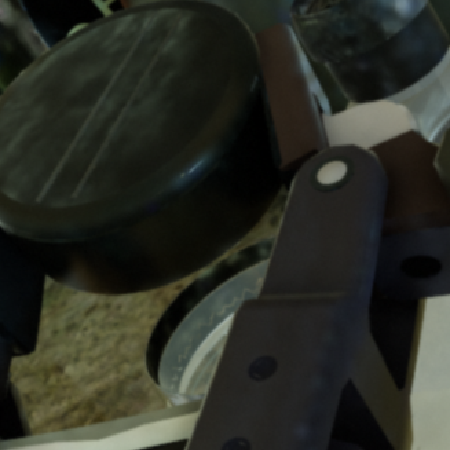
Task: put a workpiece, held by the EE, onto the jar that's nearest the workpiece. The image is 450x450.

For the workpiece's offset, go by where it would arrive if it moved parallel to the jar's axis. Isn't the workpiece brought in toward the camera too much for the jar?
Yes
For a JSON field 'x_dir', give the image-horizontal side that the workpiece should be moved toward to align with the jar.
left
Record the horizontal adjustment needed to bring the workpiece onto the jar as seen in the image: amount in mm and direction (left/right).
2.4 mm left
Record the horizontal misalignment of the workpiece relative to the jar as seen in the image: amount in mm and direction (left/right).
2.4 mm right
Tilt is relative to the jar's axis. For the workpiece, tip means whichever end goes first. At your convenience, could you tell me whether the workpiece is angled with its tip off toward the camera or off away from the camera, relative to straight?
Away
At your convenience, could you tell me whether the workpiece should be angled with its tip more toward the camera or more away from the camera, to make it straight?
Toward
